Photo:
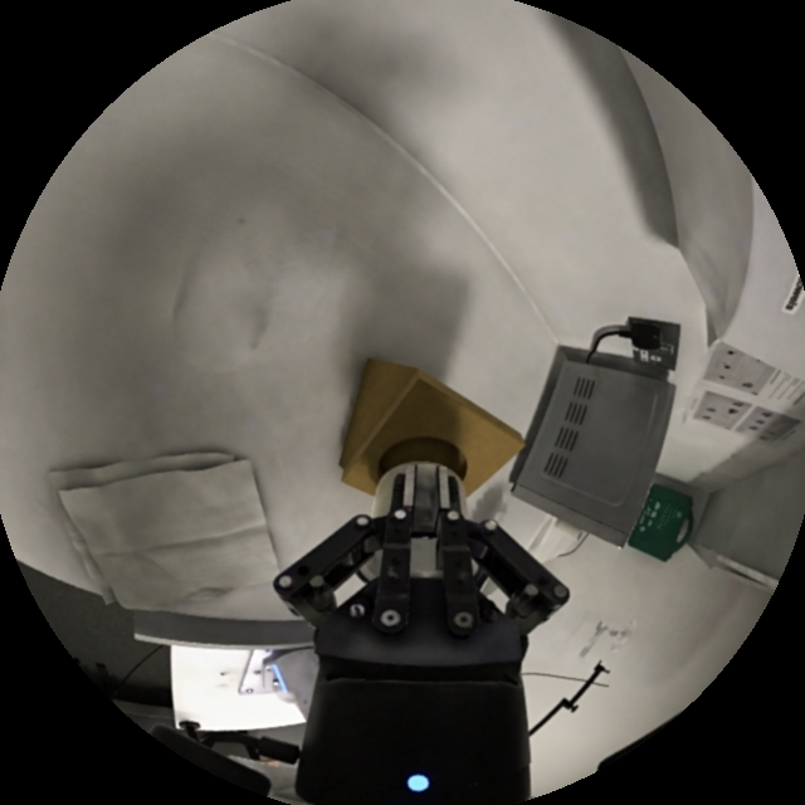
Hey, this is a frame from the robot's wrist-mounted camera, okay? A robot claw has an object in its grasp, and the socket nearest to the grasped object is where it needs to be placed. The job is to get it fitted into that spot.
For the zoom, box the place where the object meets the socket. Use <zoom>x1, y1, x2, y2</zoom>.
<zoom>340, 400, 560, 620</zoom>
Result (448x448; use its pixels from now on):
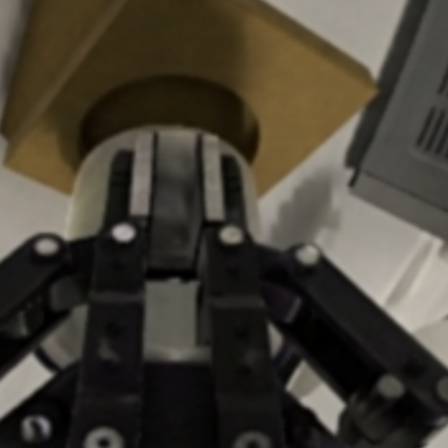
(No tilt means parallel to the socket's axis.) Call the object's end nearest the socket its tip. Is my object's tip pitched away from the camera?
Yes.
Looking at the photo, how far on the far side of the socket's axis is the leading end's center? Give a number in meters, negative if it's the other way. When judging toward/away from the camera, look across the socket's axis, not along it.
0.0182
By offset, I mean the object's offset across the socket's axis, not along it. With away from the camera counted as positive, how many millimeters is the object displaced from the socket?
18.2 mm
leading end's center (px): [165, 190]
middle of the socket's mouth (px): [168, 146]
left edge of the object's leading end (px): [79, 190]
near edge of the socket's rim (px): [165, 74]
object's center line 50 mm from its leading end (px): [162, 279]
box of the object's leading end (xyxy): [79, 123, 251, 245]
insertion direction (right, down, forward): [0.02, -0.52, 0.86]
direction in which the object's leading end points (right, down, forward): [0.07, -0.44, 0.89]
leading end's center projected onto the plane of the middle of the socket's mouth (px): [164, 174]
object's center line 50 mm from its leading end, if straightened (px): [168, 285]
